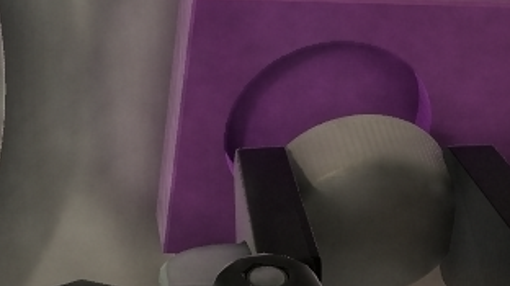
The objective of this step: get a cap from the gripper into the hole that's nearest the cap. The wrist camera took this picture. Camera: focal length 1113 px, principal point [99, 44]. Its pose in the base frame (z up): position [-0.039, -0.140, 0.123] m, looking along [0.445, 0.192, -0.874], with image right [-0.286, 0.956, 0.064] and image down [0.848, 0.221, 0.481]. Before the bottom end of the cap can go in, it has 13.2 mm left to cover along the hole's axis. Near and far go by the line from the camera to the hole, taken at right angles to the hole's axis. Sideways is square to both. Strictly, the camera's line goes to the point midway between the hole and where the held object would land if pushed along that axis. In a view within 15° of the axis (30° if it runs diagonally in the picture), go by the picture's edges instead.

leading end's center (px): [353, 189]
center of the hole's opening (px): [327, 132]
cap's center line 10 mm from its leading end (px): [369, 233]
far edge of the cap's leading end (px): [381, 252]
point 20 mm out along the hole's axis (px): [360, 207]
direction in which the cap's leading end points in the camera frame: [-0.04, -0.53, 0.84]
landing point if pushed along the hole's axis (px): [332, 141]
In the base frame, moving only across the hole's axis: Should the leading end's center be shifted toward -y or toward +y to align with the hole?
-y
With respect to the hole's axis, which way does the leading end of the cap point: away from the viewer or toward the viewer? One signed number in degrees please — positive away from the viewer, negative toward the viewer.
-3
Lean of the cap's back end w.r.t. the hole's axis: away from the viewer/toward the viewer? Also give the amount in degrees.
3° away
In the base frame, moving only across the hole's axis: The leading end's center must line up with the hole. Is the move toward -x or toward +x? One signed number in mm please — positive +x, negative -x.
-1.4
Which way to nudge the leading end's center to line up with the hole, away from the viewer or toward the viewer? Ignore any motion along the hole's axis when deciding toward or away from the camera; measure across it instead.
toward
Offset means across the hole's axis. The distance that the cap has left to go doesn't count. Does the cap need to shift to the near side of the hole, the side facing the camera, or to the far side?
near
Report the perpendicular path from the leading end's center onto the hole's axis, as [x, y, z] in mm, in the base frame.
[-1.4, -1.4, 0.0]
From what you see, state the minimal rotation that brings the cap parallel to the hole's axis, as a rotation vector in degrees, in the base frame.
[0, -4, 0]
